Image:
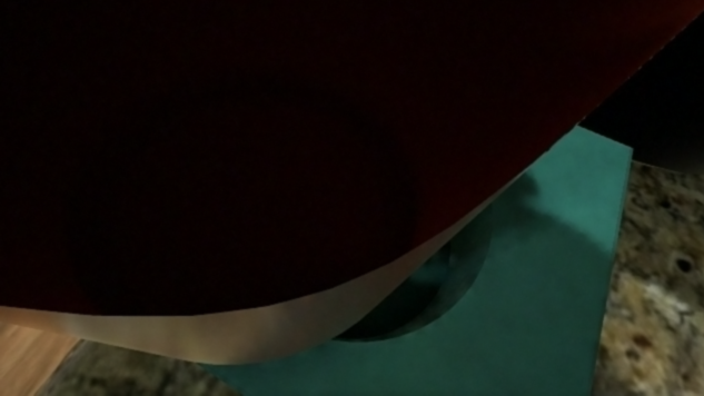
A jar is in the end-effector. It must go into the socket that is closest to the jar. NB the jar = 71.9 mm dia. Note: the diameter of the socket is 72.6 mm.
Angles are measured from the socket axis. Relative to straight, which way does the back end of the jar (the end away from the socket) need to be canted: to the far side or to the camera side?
Camera side
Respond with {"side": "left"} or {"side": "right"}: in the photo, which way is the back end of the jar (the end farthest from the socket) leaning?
{"side": "right"}
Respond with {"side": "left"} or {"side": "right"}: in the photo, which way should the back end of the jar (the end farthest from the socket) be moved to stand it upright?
{"side": "left"}
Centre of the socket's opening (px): (358, 193)
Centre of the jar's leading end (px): (264, 190)
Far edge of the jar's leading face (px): (251, 90)
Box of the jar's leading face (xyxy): [89, 90, 404, 354]
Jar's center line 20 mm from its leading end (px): (256, 131)
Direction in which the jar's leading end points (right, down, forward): [-0.18, 0.52, 0.84]
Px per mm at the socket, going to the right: 3.7
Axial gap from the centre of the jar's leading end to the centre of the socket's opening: 9.1 mm
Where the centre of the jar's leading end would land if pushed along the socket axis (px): (272, 205)
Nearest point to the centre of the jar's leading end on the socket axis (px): (360, 177)
